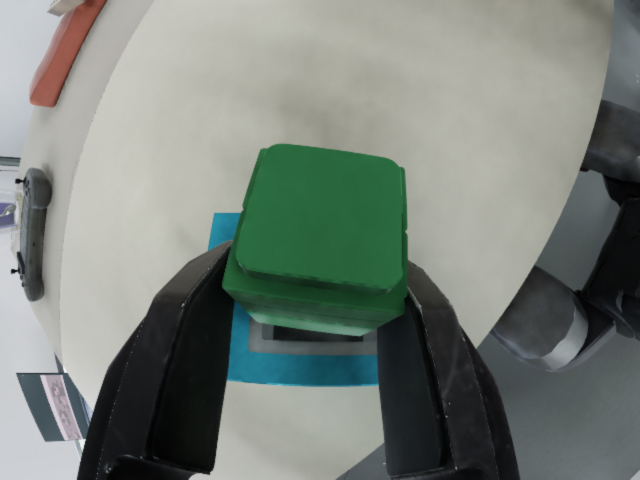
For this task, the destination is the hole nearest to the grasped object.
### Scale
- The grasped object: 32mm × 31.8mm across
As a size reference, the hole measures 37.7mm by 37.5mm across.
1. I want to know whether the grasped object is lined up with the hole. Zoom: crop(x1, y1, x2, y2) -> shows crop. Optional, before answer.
crop(260, 170, 510, 420)
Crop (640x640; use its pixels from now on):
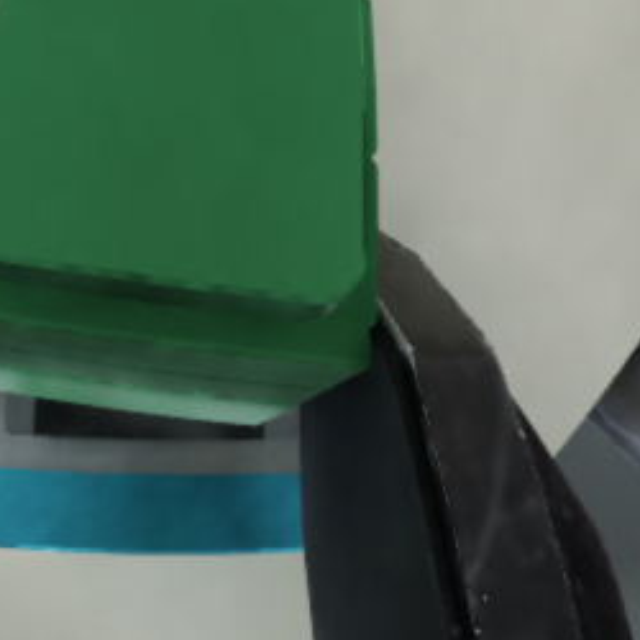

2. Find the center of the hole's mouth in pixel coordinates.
(153, 297)

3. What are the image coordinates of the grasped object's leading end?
(142, 280)

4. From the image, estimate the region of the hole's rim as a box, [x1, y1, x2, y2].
[3, 163, 298, 438]

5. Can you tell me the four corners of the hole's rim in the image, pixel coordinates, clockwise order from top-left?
(22, 163), (288, 169), (298, 438), (3, 433)

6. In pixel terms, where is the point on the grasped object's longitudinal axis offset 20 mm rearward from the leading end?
(151, 219)

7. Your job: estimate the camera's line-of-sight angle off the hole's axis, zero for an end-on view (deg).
13°

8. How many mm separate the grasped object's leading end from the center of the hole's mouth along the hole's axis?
Can't tell exactly from nearly end-on: about 0 to 10 mm. A side view would help.

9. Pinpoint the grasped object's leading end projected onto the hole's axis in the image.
(155, 281)

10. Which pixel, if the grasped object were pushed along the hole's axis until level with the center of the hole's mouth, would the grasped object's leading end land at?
(142, 296)

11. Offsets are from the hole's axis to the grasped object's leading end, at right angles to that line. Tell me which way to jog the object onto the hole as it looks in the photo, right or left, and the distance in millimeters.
Right, 2 millimeters

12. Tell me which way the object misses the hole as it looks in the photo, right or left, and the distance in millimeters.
Left, 2 millimeters

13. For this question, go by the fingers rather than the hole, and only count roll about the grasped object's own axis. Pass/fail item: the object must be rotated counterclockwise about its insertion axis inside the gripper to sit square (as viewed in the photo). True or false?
True

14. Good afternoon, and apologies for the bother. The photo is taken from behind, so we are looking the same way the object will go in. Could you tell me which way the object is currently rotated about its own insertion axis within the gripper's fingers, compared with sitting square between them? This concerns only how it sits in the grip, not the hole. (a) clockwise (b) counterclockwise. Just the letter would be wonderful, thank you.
a

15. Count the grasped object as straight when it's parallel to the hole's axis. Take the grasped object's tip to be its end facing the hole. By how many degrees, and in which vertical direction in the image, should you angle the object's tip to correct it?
2° up

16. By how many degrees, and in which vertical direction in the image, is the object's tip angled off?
2° down

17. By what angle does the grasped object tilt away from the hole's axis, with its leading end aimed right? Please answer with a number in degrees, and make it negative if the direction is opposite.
-2

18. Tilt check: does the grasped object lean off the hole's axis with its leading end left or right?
left

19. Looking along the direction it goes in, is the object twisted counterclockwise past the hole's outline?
No.
